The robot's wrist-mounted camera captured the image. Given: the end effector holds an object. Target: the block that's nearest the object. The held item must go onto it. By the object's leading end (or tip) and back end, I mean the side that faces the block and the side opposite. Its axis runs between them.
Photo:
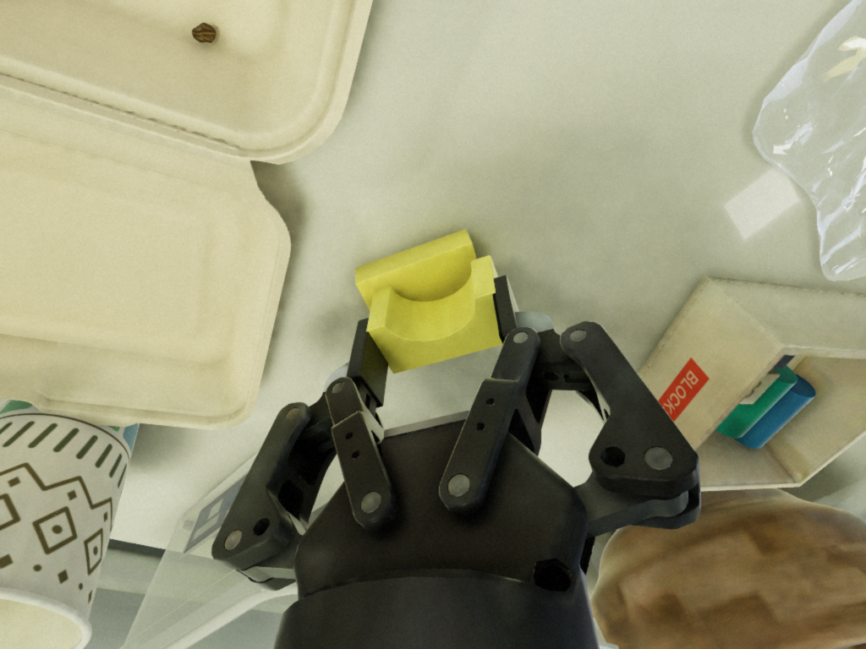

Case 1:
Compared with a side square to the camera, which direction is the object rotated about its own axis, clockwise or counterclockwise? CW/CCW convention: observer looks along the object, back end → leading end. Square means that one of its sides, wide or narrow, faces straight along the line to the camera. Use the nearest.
Counterclockwise
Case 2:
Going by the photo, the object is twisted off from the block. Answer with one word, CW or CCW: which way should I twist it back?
CW
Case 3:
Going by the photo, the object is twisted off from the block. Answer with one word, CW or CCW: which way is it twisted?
CCW
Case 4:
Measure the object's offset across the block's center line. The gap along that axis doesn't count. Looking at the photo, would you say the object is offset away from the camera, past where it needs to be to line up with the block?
Yes
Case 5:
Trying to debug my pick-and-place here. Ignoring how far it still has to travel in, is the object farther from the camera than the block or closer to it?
Farther
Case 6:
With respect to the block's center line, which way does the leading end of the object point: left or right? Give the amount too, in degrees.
Right, 9.7°
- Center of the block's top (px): [422, 286]
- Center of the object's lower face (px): [440, 297]
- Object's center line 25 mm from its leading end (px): [440, 330]
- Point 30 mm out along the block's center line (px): [431, 324]
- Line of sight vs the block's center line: 35.6°
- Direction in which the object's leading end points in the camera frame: [0.02, -0.64, 0.77]
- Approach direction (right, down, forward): [-0.16, -0.63, 0.76]
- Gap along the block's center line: 7 mm
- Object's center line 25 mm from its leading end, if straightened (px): [450, 329]
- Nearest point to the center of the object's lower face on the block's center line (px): [424, 294]
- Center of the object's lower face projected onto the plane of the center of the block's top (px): [438, 288]
